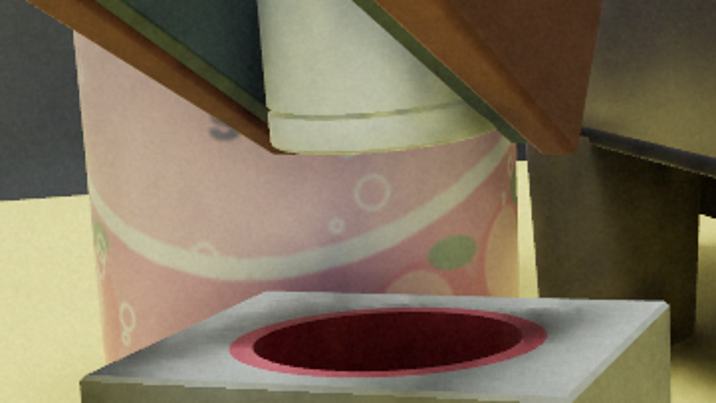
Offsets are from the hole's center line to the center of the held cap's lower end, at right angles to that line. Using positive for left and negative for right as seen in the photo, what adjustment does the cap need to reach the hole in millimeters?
+1.2 mm
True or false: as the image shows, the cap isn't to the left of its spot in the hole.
True
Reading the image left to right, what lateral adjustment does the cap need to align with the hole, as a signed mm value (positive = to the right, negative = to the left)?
-1.2 mm
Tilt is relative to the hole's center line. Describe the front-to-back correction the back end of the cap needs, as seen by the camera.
Leaning away from the camera
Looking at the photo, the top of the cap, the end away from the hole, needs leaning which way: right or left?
right
